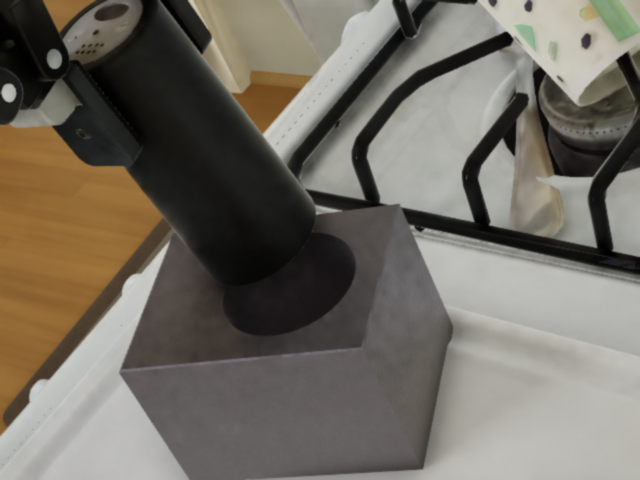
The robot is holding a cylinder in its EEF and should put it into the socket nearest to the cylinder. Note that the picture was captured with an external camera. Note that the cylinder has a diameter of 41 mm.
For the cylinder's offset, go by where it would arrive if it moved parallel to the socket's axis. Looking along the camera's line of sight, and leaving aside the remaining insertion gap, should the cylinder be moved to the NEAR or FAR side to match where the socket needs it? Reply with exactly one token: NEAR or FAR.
NEAR
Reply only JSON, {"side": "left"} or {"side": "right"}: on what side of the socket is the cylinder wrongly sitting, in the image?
{"side": "left"}
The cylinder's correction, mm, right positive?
1.0 mm
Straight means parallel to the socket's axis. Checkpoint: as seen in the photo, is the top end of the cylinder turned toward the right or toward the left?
left
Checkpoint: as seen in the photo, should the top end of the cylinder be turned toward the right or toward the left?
right
